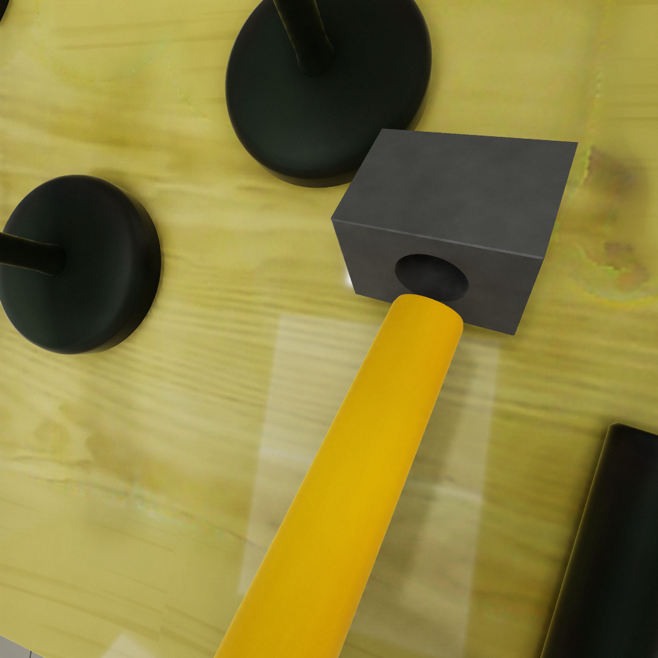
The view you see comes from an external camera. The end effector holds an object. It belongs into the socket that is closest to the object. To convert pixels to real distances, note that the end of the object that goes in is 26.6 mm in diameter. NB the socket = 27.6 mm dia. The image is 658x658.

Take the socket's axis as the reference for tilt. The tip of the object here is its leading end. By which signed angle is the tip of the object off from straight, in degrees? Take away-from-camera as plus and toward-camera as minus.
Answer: -8°
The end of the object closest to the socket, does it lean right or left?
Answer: It leans right.
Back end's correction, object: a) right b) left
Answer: a
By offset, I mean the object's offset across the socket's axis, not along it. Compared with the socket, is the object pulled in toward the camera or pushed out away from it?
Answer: Pulled in
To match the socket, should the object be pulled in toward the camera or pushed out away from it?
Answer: Pushed out
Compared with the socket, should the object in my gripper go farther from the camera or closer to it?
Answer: It should go farther from the camera.
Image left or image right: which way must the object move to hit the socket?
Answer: Image left
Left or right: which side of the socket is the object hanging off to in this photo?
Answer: right
